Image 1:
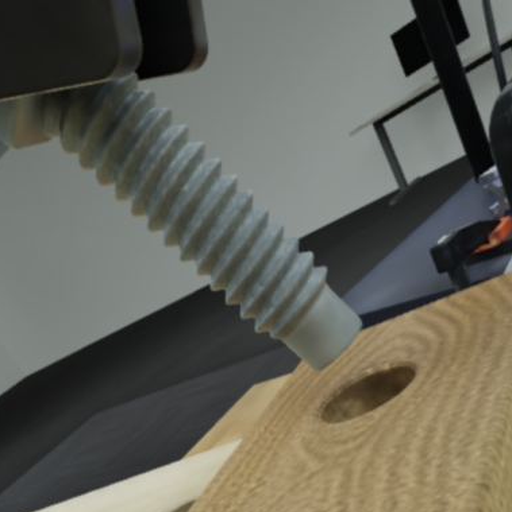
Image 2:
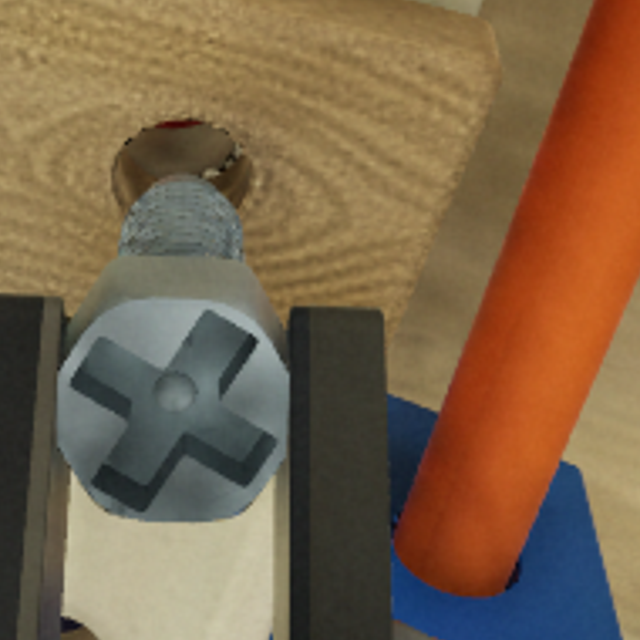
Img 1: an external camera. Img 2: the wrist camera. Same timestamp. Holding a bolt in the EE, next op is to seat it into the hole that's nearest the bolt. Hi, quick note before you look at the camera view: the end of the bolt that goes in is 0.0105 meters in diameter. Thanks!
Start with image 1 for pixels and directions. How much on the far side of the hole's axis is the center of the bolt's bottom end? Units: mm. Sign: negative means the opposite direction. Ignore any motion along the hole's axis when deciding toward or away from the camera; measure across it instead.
+0.2
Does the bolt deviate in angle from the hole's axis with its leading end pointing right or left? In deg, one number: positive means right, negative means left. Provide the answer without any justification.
+18
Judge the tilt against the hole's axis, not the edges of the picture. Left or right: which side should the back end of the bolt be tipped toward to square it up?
Right
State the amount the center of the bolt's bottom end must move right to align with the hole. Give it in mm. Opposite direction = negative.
+0.4
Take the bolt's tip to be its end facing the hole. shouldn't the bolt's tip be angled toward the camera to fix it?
no
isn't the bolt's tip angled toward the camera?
yes
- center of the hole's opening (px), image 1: (365, 391)
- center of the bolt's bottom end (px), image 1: (340, 348)
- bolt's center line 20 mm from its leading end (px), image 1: (220, 231)
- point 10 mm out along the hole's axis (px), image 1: (330, 323)
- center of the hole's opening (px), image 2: (182, 180)
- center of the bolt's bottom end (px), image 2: (182, 214)
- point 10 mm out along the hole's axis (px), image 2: (181, 237)
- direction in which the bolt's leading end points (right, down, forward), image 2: [0.01, -0.31, 0.95]
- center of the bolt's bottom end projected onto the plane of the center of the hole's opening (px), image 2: (183, 176)
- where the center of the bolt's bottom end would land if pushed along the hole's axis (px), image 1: (362, 392)
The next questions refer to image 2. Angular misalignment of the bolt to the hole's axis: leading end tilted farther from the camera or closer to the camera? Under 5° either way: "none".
farther
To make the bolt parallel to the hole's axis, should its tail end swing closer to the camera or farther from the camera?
farther
